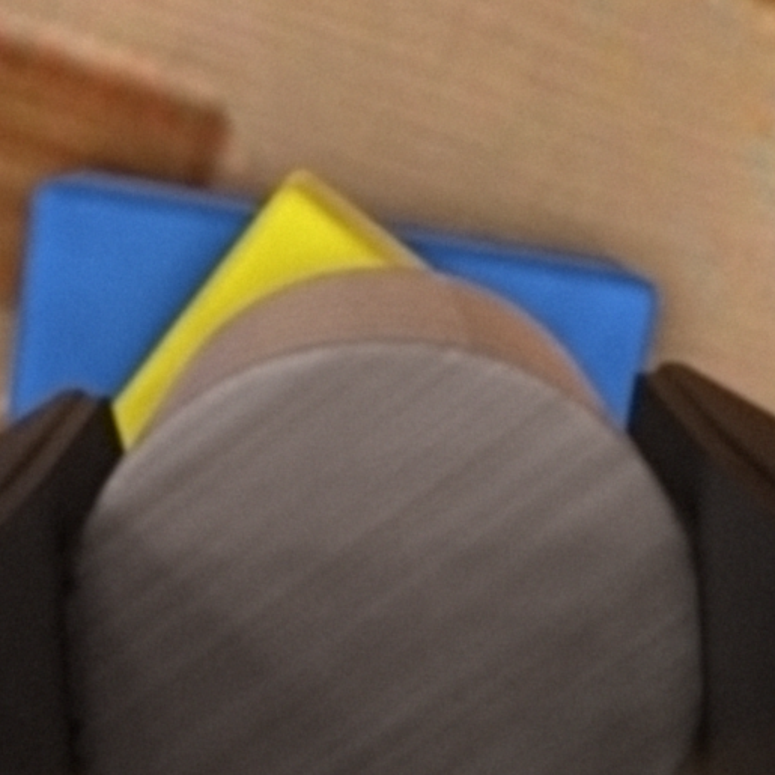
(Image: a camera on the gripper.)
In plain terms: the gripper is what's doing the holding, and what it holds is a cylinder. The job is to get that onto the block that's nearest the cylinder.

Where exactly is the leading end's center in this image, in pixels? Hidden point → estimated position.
[379, 503]
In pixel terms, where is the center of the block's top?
[329, 449]
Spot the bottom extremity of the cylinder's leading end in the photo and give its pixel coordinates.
[379, 726]
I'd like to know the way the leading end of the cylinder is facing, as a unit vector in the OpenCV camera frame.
[-0.01, -0.22, 0.97]
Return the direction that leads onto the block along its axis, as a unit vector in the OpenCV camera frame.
[-0.01, -0.21, 0.98]
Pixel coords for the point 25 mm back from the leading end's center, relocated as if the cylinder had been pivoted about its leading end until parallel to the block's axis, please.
[386, 630]
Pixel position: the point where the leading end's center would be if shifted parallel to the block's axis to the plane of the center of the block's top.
[374, 409]
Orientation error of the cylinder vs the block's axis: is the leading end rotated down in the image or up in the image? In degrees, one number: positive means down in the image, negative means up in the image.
-1
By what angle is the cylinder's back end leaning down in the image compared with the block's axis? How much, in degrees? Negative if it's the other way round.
+1
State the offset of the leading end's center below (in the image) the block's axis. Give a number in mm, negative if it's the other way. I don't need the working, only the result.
-3
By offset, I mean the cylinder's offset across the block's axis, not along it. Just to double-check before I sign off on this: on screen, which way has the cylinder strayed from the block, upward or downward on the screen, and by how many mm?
Upward, 3 mm
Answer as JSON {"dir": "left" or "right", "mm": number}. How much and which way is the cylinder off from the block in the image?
{"dir": "right", "mm": 4}
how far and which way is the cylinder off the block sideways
4 mm right
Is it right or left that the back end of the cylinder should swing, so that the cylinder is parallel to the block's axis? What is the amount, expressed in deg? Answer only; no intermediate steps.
0°
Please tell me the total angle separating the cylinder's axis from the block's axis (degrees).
1°
